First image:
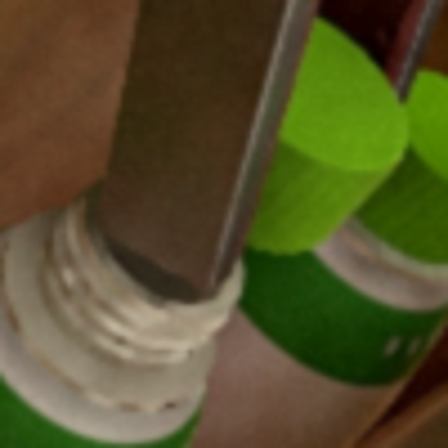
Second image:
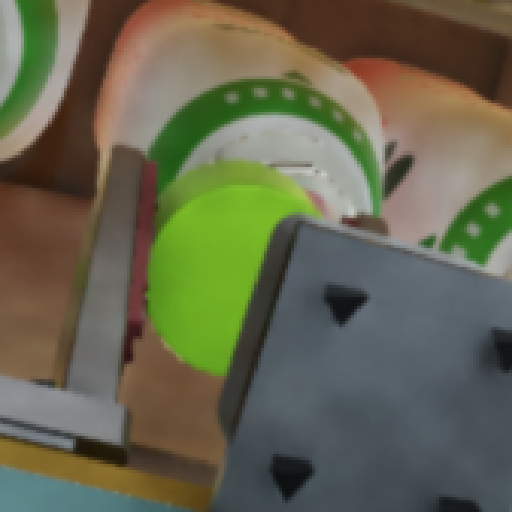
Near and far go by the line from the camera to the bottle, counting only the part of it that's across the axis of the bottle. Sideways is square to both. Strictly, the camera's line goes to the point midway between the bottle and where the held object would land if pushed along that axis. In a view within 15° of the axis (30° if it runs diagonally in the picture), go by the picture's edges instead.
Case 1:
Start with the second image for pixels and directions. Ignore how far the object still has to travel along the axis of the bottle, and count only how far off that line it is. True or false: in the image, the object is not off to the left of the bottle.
False
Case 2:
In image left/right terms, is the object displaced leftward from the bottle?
Yes
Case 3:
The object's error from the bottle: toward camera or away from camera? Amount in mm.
Toward camera, 6.4 mm.
